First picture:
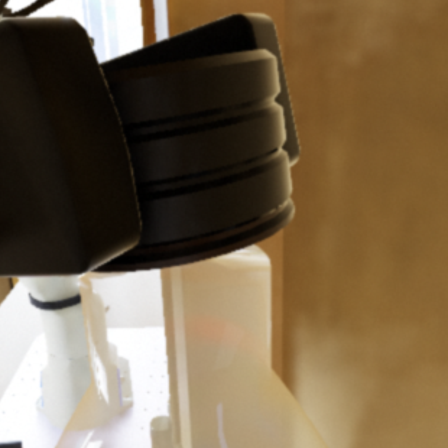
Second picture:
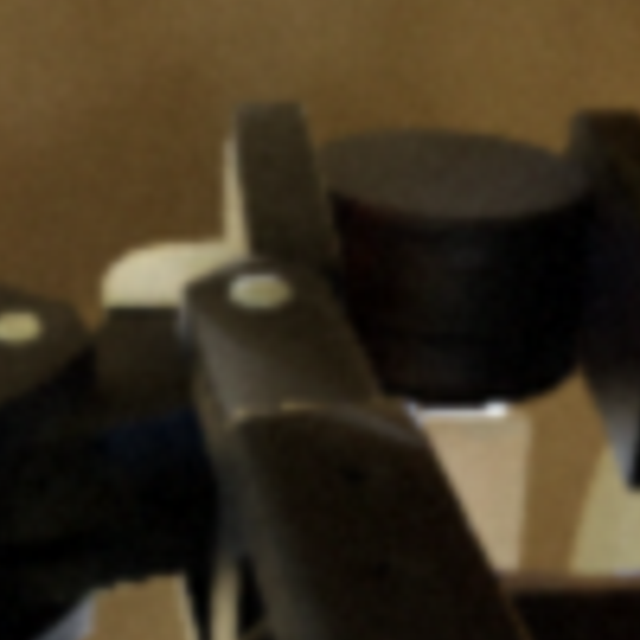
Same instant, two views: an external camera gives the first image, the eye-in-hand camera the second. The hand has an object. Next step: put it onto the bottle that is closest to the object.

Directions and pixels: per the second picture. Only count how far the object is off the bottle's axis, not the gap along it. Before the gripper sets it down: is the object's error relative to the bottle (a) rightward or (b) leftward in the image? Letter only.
a
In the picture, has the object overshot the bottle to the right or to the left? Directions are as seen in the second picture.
It has overshot to the right.
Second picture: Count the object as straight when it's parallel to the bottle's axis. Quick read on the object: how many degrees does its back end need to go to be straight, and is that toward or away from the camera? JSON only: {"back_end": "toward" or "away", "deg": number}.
{"back_end": "away", "deg": 8}
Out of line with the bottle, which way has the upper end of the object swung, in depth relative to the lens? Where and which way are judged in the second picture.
Toward the lens
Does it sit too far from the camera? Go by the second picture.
Yes.
